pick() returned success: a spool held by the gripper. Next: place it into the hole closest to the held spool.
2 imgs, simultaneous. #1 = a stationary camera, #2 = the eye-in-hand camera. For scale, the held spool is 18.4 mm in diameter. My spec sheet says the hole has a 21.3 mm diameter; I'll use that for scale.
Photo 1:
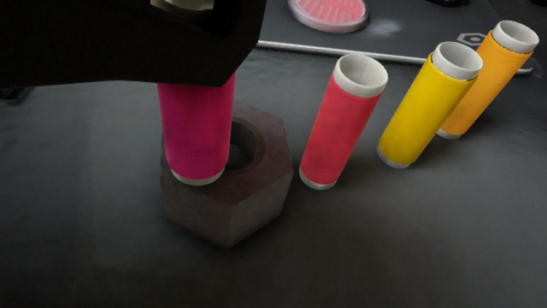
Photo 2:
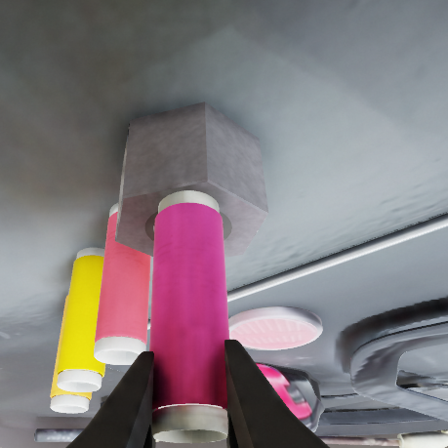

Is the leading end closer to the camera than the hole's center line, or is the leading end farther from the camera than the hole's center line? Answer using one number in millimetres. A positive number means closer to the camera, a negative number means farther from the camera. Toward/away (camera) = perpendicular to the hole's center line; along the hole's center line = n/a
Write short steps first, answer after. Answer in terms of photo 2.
Photo 2: leading end at (188, 207), hole at (188, 229)
Photo 1: leading end at (198, 163), hole at (226, 144)
Let g be the gap along the axis, d the offset away from photo 2's camera, and s the offset to the right in photo 2
s ≈ 0.0 mm
In photo 2 it looks -6.0 mm out along the axis: 0.85 g + 0.53 d = -6.0
In photo 1 it looks -8.4 mm across the axis (right is positive): 0.64 d - 0.77 s = -8.4
Solving: g = 1.1 mm, d = -13.1 mm
So: 13.1

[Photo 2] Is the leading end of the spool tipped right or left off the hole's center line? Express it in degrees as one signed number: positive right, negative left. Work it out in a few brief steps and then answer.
Leading end at (188, 207)
50 mm back along its center line: (190, 398)
If it were straight, that would be at (189, 398)
The difference has a component of 0.9 px right
At about 4.63 px/mm, that's 0.9 / 4.63 = 0.2 mm
Its rear end leans asin(0.2 / 50) = 0° that way
So: 0
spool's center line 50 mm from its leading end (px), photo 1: (195, 21)
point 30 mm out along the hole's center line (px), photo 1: (232, 74)
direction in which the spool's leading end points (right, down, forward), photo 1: [-0.15, 0.61, 0.77]
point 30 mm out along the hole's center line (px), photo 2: (188, 326)
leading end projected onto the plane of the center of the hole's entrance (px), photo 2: (188, 204)
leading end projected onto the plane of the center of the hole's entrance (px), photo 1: (198, 165)
